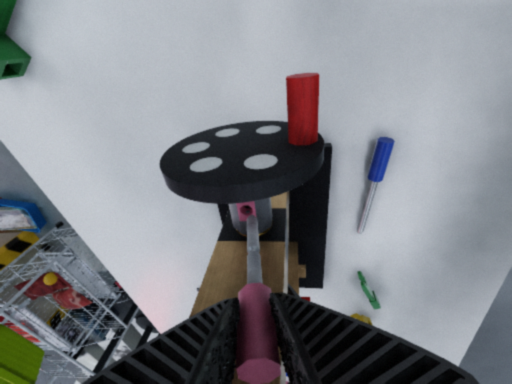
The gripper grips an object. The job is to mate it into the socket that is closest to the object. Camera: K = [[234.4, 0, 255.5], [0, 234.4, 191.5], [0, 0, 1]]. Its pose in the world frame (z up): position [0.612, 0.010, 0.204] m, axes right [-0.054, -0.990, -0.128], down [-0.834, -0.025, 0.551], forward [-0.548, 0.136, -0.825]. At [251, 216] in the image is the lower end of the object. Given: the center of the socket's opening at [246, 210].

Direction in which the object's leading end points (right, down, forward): [-0.04, -0.43, 0.90]
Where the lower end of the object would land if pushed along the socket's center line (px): [253, 211]

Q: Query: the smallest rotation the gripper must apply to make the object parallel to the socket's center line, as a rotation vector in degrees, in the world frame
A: [-10, -8, 0]

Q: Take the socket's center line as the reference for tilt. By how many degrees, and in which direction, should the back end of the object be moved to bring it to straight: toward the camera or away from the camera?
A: 10°, away from the camera

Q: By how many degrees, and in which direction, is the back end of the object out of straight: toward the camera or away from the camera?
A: 10°, toward the camera

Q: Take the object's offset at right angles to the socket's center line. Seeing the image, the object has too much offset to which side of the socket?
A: The right

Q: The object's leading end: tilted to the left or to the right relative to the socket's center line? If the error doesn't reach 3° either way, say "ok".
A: Left

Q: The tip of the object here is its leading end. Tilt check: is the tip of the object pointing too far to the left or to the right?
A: left

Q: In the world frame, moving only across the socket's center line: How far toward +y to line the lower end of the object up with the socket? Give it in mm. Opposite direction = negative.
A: 4

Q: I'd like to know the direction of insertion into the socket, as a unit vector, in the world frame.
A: [0.00, 0.00, -1.00]
